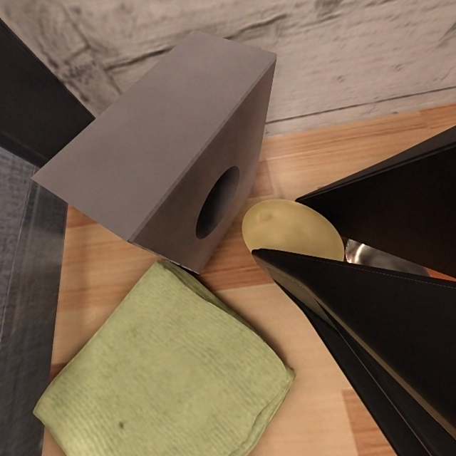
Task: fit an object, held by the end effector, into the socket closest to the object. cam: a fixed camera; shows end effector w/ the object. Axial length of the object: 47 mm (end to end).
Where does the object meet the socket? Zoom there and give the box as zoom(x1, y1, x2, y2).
zoom(130, 80, 350, 300)
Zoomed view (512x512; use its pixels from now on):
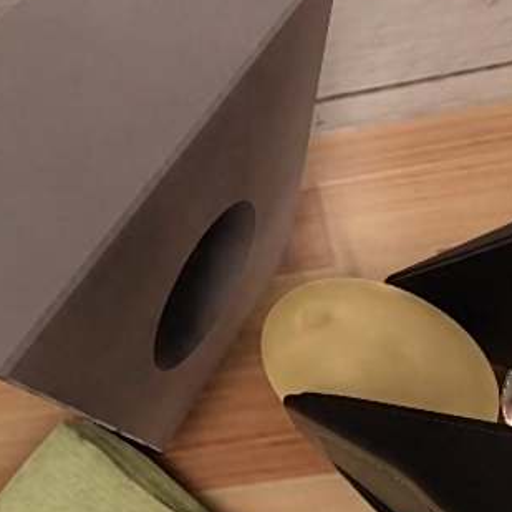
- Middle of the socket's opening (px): (209, 289)
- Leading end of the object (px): (267, 315)
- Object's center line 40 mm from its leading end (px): (450, 410)
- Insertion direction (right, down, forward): [-0.86, -0.47, 0.21]
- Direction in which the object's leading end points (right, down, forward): [-0.88, -0.46, 0.04]
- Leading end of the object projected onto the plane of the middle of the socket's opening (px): (218, 289)
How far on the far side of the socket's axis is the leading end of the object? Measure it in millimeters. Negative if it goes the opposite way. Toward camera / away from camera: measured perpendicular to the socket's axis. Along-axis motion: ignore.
5.6
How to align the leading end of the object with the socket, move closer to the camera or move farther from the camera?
Closer
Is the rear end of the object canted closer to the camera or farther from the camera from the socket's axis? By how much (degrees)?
Farther, 10°
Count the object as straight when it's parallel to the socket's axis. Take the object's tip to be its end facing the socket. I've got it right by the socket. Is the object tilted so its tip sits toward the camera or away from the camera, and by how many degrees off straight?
Tip toward the camera, 10°
